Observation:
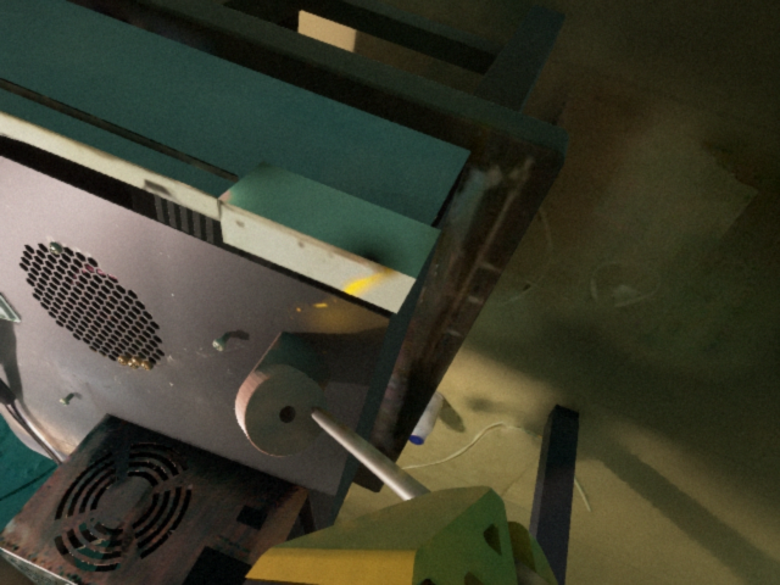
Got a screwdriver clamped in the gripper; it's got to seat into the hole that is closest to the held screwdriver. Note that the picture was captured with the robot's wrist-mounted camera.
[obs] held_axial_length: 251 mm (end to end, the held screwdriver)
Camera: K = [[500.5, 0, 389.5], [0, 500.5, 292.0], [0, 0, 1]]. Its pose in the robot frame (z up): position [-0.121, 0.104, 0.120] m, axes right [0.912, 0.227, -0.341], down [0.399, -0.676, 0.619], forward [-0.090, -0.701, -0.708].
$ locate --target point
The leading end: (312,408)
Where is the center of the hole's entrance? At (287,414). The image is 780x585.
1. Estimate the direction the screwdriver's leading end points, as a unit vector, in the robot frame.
[-0.51, -0.69, -0.51]
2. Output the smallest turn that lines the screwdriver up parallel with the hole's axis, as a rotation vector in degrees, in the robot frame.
[-1, 0, 1]
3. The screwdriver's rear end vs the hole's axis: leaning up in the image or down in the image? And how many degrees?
down, 1 deg
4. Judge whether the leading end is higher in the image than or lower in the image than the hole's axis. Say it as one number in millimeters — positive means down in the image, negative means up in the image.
-1.6
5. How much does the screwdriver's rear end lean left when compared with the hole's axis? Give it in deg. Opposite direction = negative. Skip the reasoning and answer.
0
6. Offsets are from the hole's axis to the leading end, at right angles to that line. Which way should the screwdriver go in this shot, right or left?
It should go left.
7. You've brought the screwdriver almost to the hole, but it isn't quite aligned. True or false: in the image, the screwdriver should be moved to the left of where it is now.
True
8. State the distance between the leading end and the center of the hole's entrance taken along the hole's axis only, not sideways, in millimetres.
2.0 mm
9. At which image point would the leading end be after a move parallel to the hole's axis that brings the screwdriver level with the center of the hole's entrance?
(310,407)
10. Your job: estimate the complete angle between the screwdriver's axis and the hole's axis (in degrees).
1 deg
